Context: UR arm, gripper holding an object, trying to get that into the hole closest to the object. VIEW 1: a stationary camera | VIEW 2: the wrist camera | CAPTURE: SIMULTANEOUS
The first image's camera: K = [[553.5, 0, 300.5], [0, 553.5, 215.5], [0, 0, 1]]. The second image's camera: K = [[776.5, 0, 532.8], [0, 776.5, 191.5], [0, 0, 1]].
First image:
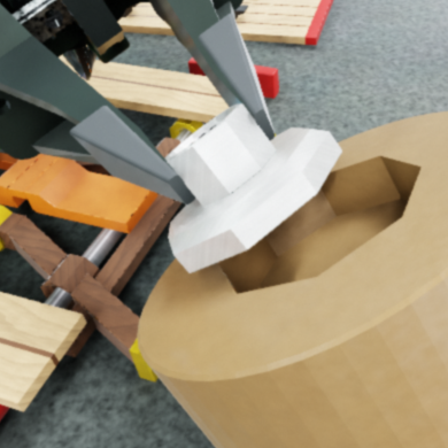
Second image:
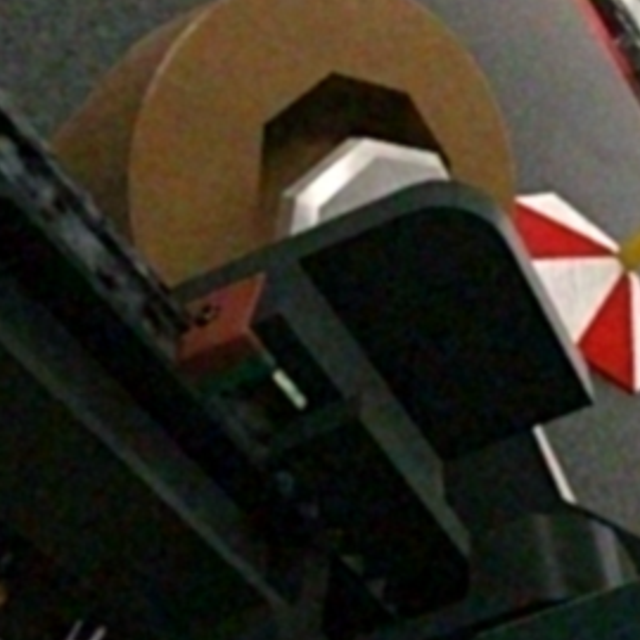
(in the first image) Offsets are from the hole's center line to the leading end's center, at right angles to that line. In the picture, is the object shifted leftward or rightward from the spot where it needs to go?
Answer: It's shifted leftward.

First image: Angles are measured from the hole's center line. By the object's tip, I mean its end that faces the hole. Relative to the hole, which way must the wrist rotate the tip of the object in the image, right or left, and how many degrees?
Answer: Left, 6 degrees

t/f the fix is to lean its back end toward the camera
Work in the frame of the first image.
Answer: true

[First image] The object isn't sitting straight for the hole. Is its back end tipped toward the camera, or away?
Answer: Away

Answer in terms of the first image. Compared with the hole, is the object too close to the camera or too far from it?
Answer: Too far

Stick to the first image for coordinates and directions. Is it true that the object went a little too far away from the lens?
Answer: Yes

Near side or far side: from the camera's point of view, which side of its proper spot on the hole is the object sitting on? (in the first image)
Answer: Far side
